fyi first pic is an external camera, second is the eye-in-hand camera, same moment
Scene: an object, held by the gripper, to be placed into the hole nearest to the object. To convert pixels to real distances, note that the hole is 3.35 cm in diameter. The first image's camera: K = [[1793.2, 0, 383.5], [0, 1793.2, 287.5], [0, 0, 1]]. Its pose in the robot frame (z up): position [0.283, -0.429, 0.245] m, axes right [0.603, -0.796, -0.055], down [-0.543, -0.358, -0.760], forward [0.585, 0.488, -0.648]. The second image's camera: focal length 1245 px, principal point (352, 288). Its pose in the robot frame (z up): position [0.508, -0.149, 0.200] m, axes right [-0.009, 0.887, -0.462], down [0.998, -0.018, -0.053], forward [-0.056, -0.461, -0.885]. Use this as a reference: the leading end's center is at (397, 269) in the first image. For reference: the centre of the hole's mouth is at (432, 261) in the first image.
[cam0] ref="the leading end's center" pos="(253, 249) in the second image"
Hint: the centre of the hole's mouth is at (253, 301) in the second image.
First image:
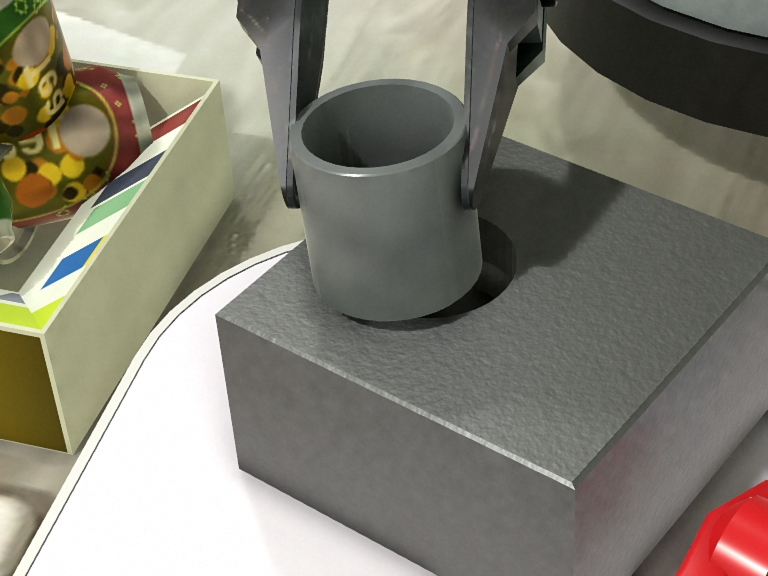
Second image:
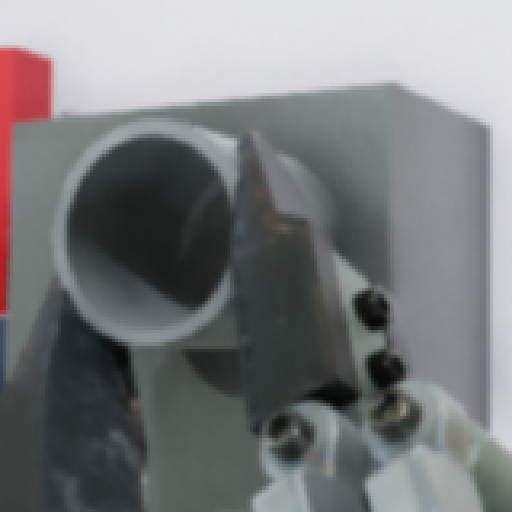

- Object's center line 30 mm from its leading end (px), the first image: (379, 138)
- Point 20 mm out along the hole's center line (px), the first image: (428, 180)
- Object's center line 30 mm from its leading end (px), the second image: (158, 234)
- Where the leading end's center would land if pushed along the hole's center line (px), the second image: (263, 251)
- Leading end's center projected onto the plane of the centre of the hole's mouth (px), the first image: (398, 281)

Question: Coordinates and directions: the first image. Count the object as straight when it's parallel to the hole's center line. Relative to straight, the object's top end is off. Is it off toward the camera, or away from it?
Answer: away

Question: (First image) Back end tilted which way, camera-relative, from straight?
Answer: Away from the camera.

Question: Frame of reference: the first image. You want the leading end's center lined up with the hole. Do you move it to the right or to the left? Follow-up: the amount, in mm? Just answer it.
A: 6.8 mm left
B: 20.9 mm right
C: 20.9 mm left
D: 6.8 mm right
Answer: D

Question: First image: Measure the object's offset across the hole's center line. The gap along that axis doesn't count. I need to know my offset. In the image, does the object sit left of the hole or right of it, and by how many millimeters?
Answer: Left of it, 6.8 mm

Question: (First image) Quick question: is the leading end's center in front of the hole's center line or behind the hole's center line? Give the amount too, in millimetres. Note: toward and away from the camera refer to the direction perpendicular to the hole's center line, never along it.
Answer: In front, 5.5 mm

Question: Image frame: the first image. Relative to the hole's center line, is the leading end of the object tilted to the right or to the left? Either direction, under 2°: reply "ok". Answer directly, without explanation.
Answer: Right

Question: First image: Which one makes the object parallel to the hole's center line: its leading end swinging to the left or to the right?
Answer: Left

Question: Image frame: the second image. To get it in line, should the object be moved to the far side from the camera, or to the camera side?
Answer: To the far side from the camera, 0.9 mm.

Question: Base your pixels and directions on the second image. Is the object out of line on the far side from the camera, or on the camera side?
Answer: On the camera side, 0.9 mm.
